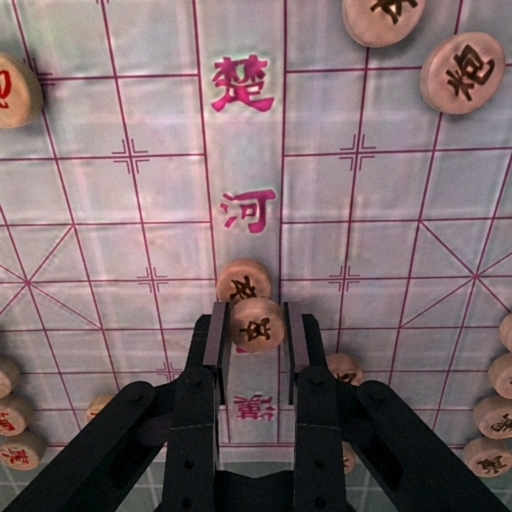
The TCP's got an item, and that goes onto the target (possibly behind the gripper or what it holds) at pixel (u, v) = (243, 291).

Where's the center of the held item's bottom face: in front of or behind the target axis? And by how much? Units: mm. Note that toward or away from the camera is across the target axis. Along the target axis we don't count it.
11 mm behind
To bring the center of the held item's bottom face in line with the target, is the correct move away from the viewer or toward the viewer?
Toward
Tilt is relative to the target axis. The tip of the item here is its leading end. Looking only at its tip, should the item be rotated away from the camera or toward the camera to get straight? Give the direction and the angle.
Away from the camera, 5°
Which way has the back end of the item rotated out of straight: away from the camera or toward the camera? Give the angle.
Away from the camera, 5°
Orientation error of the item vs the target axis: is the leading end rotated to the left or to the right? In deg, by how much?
1° left
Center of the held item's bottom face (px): (257, 317)
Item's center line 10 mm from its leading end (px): (257, 333)
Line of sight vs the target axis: 33°
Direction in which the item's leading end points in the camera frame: [0.01, -0.53, 0.85]
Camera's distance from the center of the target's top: 16.3 cm
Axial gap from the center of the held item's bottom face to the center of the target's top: 3 mm
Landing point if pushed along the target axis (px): (257, 313)
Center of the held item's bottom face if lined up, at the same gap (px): (243, 295)
